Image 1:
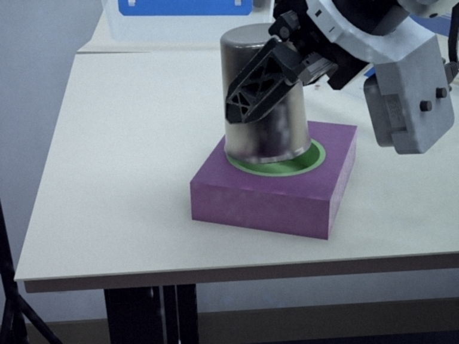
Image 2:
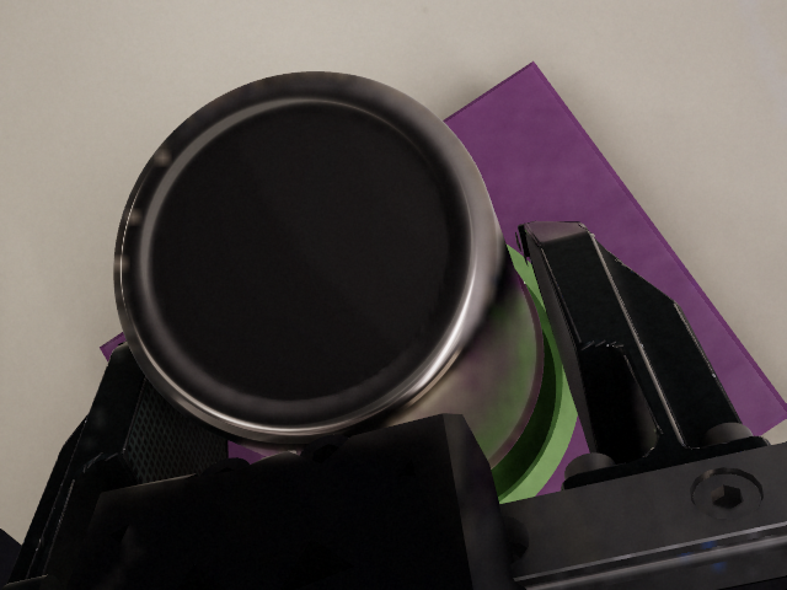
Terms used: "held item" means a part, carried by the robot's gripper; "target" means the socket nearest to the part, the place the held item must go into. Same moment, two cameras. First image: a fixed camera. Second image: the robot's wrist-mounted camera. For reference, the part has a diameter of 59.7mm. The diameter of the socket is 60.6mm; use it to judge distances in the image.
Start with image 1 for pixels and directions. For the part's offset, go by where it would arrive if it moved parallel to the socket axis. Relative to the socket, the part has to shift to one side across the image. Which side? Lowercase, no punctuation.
right
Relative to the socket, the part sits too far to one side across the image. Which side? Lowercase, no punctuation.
left
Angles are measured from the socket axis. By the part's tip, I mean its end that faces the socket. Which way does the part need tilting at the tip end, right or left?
Left
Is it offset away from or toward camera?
Away
